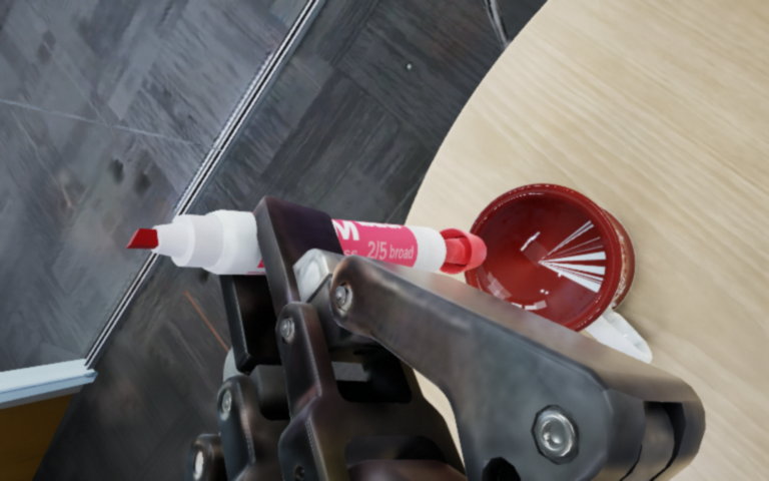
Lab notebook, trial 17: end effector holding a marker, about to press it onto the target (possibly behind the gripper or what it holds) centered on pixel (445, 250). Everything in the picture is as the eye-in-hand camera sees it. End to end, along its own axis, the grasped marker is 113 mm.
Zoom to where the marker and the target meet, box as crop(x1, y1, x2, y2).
crop(370, 200, 490, 320)
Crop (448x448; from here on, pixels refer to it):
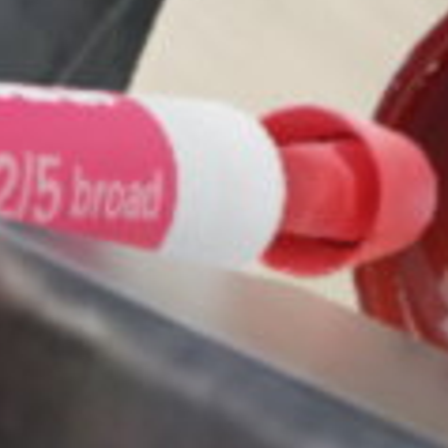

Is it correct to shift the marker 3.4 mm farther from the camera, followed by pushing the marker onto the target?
No. That move goes the wrong way. Tilt the marker's tail end 12 degrees closer to the camera, pivoting on its leading end. Shift the marker 3.4 mm closer to the camera. Then guide it straight on.
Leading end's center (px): (214, 191)
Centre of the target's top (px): (283, 189)
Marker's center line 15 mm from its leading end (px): (120, 187)
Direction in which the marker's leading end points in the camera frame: [0.66, 0.04, 0.75]
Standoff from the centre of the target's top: 10.1 mm
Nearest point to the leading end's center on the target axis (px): (244, 188)
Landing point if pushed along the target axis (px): (254, 192)
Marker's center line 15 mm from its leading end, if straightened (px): (147, 189)
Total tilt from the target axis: 12 degrees
